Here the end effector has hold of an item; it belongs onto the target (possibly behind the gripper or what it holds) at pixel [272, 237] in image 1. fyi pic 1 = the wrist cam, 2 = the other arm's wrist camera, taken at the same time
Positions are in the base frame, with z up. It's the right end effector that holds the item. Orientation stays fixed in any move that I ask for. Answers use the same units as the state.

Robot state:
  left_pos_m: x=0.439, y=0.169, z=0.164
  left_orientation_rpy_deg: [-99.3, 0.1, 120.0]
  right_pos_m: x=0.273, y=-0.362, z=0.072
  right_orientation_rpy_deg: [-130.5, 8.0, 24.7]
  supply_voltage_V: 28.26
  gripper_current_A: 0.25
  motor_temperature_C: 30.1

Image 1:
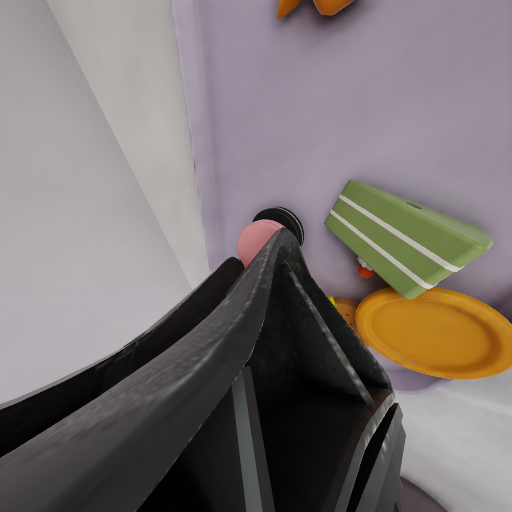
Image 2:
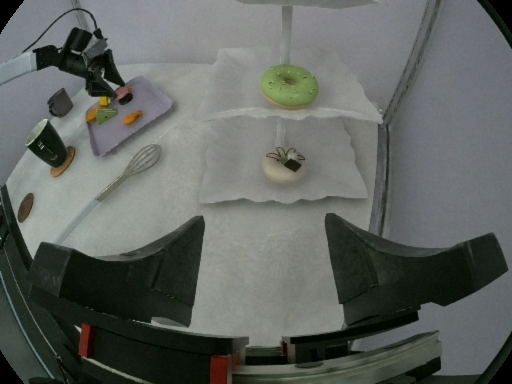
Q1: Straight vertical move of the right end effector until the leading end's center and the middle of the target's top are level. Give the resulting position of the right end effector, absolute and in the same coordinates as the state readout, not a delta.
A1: x=0.273, y=-0.362, z=0.058
